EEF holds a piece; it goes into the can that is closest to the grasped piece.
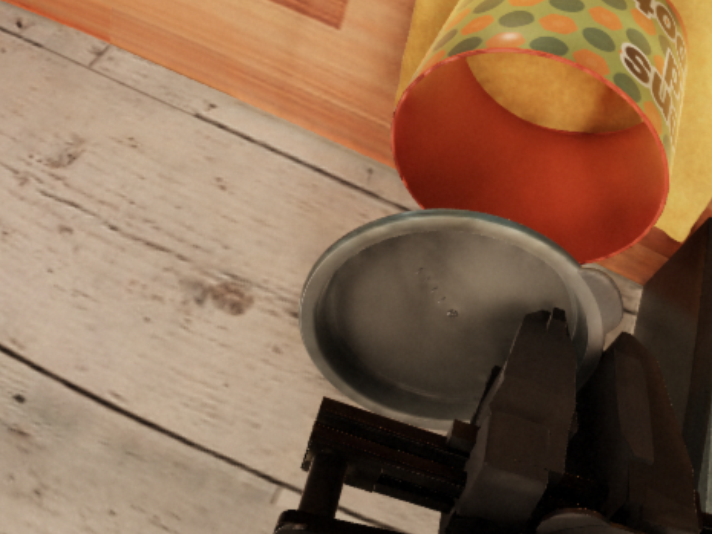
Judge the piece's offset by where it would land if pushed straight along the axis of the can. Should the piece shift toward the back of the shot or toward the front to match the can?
Toward the front
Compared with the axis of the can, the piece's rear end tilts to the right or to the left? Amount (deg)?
10.5 degrees right
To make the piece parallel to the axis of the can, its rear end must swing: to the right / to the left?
Left
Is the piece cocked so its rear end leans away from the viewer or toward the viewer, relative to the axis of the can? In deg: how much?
11.7 degrees toward
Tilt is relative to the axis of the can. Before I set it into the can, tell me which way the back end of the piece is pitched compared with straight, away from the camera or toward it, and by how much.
Toward the camera by 11.7°
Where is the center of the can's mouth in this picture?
[525, 169]
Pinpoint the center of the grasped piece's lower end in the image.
[452, 316]
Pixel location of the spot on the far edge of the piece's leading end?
[430, 395]
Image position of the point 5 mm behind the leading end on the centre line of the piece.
[450, 333]
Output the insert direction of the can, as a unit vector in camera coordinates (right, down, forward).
[0.22, -0.77, 0.60]
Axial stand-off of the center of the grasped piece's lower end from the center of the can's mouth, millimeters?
29 mm
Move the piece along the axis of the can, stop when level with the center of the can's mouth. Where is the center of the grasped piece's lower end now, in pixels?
[486, 224]
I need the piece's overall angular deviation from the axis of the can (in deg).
15.7
